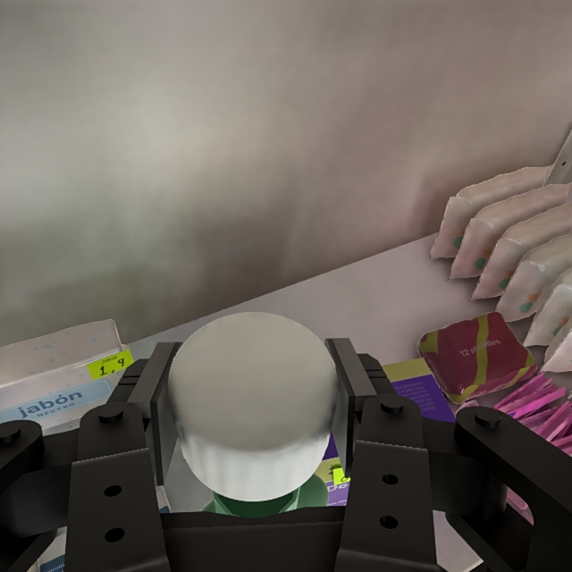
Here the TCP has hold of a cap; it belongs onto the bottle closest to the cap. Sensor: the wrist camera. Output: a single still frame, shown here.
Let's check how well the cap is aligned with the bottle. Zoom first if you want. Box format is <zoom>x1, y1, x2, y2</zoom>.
<zoom>140, 232, 480, 572</zoom>
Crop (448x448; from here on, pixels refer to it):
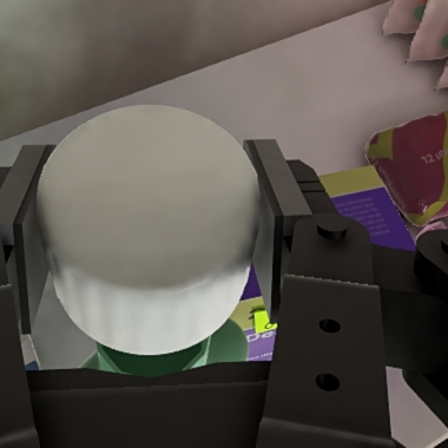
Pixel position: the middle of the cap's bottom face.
(151,259)
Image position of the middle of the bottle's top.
(152,322)
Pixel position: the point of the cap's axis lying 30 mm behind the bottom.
(150,196)
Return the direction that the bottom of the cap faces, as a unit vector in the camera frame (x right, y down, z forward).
[-0.05, 0.62, 0.78]
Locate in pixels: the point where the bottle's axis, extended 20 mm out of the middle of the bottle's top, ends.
(152,295)
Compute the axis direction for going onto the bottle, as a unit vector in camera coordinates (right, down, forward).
[-0.04, 0.67, 0.74]
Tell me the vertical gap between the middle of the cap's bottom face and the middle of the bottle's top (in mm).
68 mm
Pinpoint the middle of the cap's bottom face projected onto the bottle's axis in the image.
(151,210)
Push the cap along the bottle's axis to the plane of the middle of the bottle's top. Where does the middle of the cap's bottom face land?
(152,363)
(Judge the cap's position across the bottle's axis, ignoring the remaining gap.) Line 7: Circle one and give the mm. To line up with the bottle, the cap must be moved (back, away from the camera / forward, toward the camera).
Back, away from the camera, 13 mm
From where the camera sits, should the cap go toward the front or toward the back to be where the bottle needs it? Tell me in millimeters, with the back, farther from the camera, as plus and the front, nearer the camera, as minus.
+13 mm
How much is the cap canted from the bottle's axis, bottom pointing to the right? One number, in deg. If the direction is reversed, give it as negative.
0
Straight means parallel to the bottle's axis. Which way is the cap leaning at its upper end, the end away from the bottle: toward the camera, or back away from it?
Toward the camera
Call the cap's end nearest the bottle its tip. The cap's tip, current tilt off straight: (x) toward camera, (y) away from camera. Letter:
y
